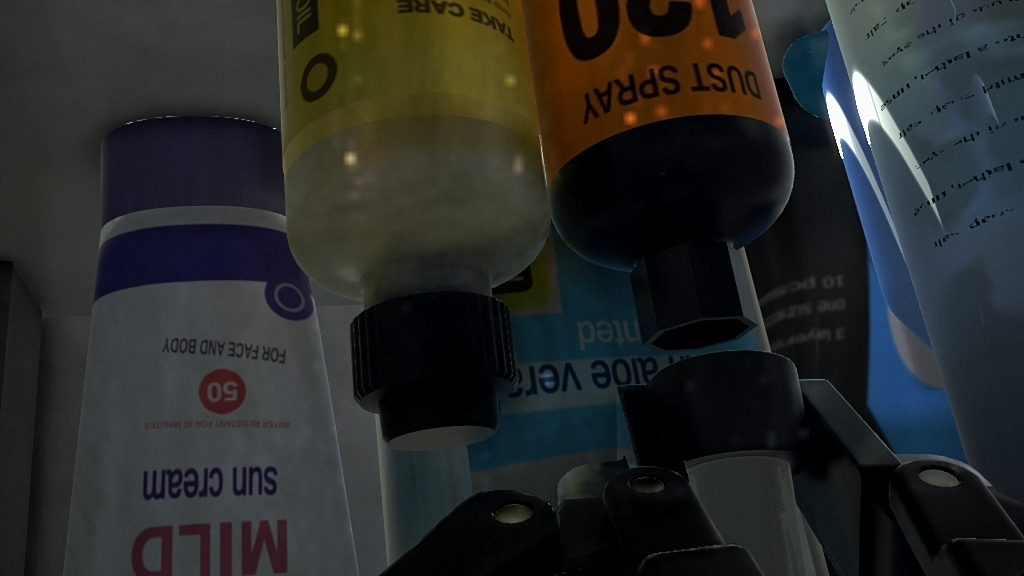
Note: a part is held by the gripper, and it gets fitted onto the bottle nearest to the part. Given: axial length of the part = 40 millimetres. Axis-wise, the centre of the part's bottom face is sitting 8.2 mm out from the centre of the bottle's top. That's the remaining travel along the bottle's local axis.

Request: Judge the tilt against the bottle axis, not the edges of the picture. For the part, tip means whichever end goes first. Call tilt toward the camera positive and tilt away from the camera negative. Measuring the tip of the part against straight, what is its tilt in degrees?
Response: -7°
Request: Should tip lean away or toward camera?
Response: toward
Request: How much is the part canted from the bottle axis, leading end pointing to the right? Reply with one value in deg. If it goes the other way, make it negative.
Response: 3
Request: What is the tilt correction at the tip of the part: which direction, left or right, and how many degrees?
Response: Left, 3°
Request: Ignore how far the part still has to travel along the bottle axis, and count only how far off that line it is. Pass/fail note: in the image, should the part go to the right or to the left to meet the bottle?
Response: To the left
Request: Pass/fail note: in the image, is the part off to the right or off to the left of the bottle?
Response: Off to the right
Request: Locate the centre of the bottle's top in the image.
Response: (700, 335)
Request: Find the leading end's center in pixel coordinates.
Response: (720, 376)
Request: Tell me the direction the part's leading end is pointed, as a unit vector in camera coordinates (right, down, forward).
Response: [-0.04, -0.89, 0.46]
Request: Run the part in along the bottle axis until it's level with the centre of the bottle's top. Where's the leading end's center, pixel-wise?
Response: (711, 333)
